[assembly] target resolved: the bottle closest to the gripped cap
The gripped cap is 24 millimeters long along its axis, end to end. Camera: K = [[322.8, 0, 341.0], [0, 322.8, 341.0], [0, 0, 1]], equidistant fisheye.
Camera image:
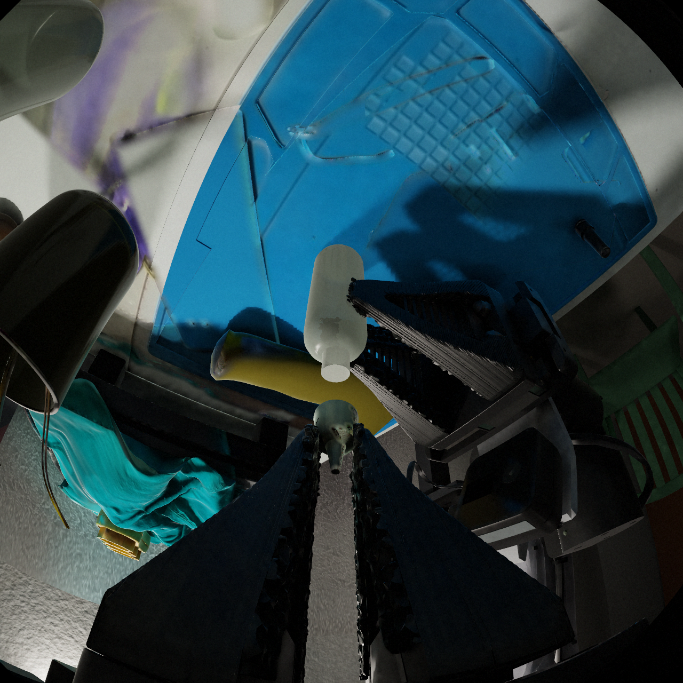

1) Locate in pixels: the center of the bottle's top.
[335, 373]
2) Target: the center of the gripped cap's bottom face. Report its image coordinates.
[336, 417]
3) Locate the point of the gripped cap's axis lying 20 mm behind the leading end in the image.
[335, 461]
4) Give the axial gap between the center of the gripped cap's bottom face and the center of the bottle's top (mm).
20.1 mm
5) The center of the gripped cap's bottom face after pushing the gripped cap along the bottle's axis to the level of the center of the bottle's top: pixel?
[337, 369]
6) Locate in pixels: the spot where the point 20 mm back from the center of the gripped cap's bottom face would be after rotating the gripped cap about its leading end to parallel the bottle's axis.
[334, 473]
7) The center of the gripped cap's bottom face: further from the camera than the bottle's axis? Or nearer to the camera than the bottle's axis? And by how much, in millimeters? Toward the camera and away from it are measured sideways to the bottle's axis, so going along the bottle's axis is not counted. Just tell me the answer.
Nearer, 2.5 mm
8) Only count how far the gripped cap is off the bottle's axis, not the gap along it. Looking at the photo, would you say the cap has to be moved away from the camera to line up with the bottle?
Yes
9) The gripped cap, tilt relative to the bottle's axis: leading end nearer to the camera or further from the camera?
Further
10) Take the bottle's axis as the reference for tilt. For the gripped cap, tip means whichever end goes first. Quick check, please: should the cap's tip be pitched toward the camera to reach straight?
Yes
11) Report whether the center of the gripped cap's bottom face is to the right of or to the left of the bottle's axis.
Right
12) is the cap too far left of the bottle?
no
